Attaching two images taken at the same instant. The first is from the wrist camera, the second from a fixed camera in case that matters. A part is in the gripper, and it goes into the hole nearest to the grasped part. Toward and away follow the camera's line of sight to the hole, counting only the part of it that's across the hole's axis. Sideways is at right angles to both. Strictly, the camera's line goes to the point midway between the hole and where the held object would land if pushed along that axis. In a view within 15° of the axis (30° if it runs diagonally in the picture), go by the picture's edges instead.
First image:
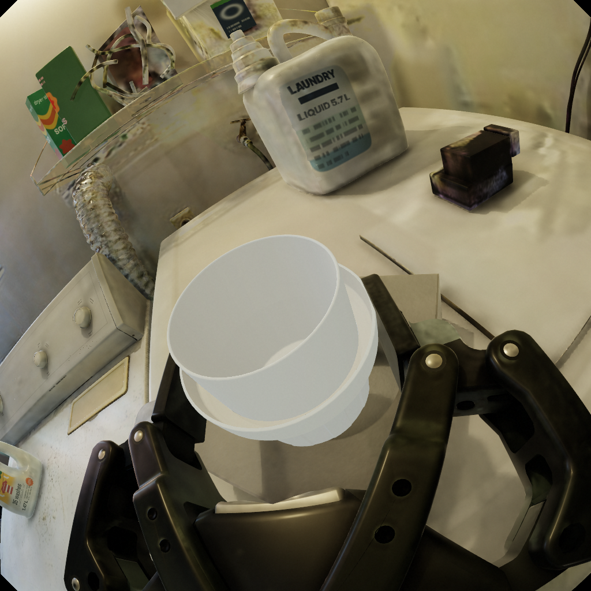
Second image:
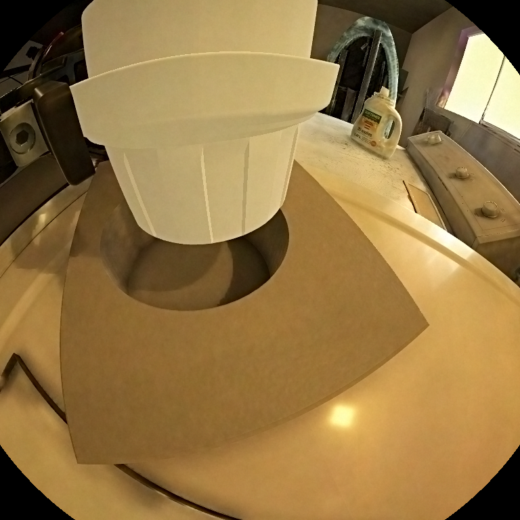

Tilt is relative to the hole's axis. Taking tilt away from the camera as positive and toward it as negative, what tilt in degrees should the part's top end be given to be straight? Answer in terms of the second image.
+2°
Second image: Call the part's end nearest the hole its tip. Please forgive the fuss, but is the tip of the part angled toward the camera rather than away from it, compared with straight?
No
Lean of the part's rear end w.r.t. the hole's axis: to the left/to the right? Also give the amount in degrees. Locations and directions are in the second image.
Left, 5°
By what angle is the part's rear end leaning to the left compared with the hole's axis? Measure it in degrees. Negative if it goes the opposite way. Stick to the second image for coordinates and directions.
5
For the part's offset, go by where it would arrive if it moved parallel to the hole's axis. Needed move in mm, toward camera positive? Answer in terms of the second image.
12.4 mm
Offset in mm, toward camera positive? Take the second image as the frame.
-12.4 mm
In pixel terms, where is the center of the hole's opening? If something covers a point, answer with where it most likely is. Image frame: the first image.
(333, 373)
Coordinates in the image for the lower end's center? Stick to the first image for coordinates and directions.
(307, 387)
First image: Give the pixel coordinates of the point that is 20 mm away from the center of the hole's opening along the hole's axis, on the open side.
(318, 352)
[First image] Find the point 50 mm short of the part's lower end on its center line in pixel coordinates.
(264, 323)
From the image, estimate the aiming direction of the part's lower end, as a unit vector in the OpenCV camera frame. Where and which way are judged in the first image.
[0.32, 0.67, 0.67]
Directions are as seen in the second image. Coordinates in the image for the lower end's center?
(207, 186)
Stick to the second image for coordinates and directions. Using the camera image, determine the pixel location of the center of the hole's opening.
(192, 220)
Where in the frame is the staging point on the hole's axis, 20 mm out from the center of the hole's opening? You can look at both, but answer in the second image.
(189, 168)
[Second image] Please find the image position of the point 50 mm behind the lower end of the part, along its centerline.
(198, 45)
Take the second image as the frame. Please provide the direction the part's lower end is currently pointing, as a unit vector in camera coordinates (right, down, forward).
[-0.07, 0.58, 0.81]
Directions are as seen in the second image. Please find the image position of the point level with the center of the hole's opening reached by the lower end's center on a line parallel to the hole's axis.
(206, 198)
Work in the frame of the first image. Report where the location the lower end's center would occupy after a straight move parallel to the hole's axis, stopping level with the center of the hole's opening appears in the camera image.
(312, 391)
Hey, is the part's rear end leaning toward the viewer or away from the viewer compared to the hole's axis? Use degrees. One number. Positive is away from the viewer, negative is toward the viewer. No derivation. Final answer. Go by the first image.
-4
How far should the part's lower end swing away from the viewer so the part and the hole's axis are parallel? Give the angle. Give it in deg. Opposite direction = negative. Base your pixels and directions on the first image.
-4
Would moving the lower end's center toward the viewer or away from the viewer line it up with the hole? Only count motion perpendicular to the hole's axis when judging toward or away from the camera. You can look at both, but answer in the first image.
Away
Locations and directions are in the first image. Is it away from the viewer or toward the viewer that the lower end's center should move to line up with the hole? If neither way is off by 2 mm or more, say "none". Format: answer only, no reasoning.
none
